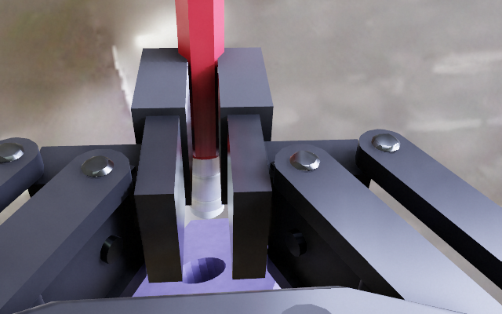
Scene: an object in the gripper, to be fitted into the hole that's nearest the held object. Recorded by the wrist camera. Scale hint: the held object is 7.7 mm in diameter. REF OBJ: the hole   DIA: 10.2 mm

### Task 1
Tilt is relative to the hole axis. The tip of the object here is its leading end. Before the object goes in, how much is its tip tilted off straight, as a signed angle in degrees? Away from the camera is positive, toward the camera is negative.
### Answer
+24°
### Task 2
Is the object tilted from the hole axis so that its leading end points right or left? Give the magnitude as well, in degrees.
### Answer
left, 6°
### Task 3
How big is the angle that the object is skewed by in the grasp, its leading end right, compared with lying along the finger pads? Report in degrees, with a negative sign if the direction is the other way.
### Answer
0
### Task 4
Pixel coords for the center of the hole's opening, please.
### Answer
(200,270)
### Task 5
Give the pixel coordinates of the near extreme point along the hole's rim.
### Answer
(202,282)
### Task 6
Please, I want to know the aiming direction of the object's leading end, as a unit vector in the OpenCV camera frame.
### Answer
[-0.03, 0.79, 0.61]
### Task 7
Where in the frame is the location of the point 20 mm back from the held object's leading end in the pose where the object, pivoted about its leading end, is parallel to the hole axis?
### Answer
(186,109)
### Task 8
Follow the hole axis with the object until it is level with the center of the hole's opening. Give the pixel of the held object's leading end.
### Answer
(218,266)
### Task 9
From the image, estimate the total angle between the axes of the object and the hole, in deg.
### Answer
25°
